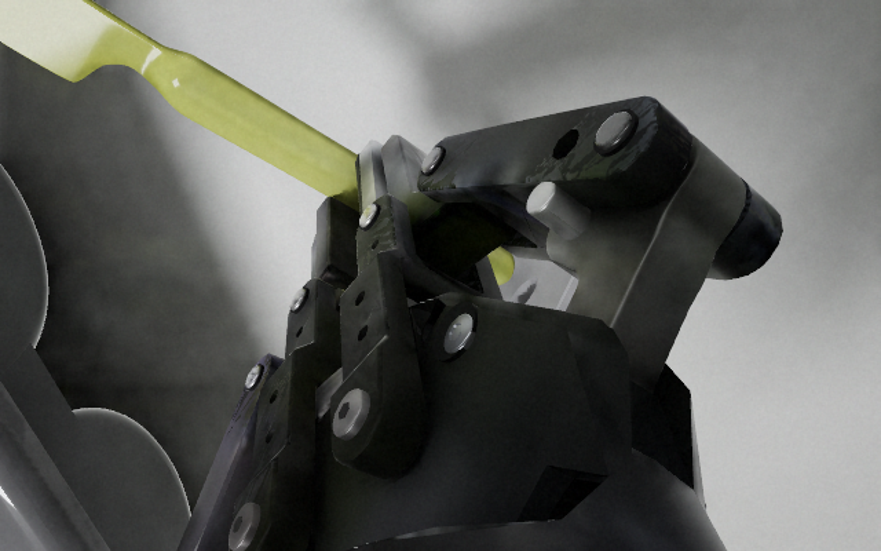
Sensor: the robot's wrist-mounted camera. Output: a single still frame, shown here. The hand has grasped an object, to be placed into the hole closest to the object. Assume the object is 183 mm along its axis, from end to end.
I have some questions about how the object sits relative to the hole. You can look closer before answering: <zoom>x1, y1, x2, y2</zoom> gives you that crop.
<zoom>440, 220, 580, 360</zoom>
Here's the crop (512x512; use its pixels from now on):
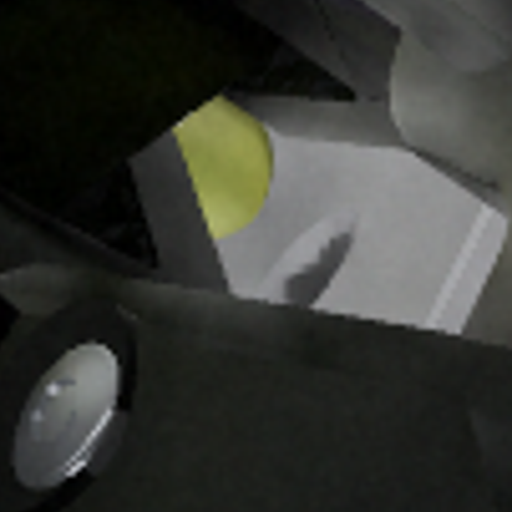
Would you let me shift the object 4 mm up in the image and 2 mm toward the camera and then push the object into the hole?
Not yet. That move goes the wrong way. Tilt the object's back end 4° away from the camera, pivoting on its leading end. Move the object 4 mm down in the image and 2 mm toward the camera. Then slide it straight in.
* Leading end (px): (242, 196)
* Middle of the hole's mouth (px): (295, 282)
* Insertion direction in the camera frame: [0.81, 0.43, 0.41]
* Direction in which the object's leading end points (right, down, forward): [0.77, 0.43, 0.48]
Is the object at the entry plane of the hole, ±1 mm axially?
No
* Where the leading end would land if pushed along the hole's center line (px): (306, 232)
